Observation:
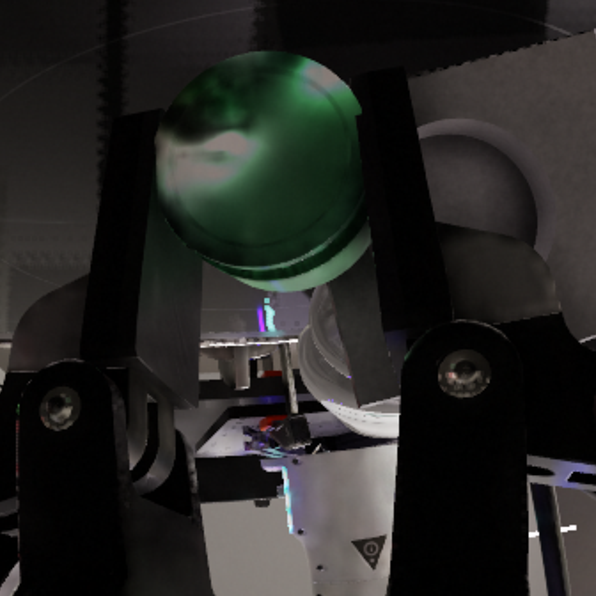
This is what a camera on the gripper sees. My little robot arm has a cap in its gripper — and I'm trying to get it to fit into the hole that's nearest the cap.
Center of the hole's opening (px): (461, 214)
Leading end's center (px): (286, 193)
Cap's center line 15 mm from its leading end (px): (263, 164)
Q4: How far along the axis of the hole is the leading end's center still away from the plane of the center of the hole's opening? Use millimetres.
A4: Unclear from nearly end-on: probably 0 to 7 mm. A side view would settle it.
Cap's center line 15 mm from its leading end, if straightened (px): (276, 178)
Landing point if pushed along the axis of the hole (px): (289, 197)
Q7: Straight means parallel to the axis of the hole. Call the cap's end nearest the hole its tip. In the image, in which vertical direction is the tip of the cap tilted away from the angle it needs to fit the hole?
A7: Down
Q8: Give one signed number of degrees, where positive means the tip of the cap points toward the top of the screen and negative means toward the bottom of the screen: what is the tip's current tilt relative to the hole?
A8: -7
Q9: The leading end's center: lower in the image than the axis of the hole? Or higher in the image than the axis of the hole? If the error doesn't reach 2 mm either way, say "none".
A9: Higher
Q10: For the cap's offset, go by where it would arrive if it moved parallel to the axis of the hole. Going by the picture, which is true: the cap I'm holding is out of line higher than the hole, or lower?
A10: higher
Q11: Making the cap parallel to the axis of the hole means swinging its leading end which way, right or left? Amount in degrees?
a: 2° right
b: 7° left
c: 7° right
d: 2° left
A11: b
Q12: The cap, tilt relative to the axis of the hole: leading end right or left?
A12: Right
